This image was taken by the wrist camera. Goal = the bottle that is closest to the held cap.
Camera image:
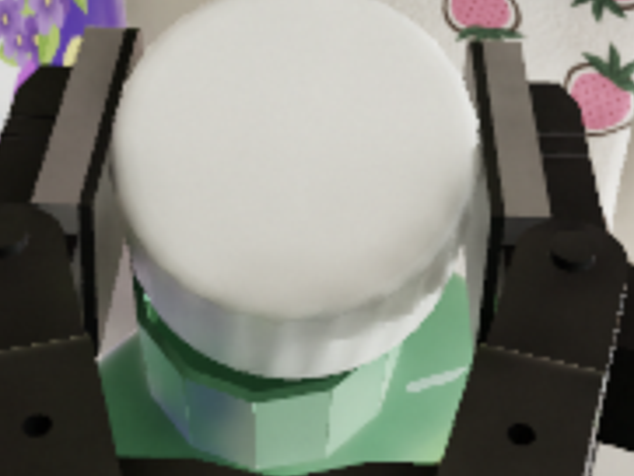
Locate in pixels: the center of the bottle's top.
[271, 262]
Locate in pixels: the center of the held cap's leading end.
[295, 219]
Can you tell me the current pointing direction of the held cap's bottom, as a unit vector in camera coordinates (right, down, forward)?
[-0.08, 0.44, 0.89]
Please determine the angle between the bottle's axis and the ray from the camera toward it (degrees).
22.8°
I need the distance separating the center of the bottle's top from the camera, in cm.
22.1 cm
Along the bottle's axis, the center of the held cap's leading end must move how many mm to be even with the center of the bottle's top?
5.2 mm
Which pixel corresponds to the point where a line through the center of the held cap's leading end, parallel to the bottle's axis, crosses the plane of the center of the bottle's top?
[295, 235]
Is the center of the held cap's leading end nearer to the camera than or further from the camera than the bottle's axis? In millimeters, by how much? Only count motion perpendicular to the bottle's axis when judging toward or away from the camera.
Further, 3.7 mm
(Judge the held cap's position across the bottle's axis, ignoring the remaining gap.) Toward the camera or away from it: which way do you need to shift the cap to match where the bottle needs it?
Toward
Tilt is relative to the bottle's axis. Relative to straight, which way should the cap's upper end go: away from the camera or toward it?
Its upper end should go away from the camera.
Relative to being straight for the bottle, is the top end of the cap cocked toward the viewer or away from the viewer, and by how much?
Toward the viewer, 9.1°
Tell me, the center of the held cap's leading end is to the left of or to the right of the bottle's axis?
Right
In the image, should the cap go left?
Yes
